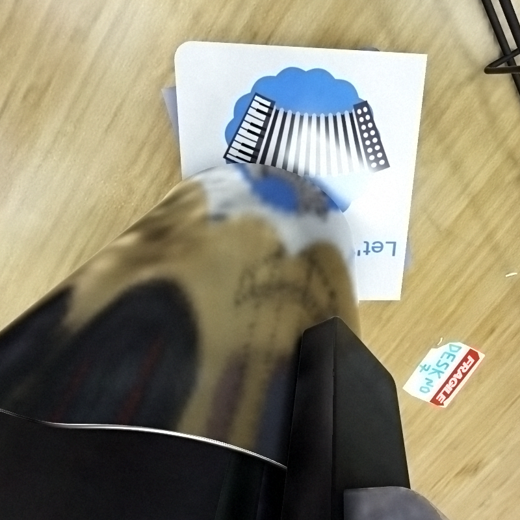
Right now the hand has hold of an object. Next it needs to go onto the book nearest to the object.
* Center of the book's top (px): (300, 186)
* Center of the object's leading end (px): (253, 258)
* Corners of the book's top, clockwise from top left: (172, 39), (429, 52), (401, 301), (188, 302)
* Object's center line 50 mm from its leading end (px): (212, 373)
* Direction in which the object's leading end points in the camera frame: [0.04, -0.42, 0.91]
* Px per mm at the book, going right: 2.6
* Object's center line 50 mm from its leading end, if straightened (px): (232, 348)
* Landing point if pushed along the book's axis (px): (256, 246)

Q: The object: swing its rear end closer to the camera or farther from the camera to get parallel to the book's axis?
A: Closer

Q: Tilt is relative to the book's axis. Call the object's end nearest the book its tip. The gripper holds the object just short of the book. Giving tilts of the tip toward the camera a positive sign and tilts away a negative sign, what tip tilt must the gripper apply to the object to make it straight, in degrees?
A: -10°

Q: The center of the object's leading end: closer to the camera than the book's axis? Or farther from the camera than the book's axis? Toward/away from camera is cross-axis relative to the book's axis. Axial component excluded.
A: Farther

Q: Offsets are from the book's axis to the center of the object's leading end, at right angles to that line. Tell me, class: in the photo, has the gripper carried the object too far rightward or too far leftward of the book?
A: It has carried it too far leftward.
